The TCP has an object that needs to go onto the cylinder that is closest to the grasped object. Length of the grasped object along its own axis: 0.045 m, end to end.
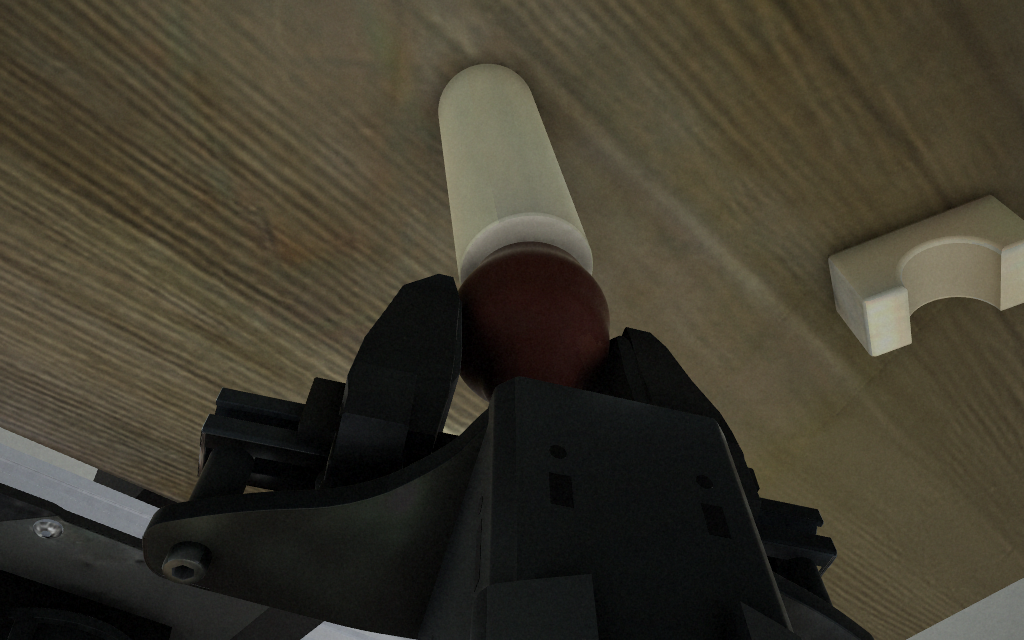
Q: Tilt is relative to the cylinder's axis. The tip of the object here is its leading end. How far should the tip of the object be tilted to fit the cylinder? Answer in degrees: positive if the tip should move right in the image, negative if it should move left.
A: -8°

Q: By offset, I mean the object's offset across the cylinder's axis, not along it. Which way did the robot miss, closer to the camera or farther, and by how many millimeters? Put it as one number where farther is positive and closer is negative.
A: +1.7 mm

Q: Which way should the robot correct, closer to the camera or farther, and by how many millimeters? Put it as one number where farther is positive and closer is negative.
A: -1.7 mm
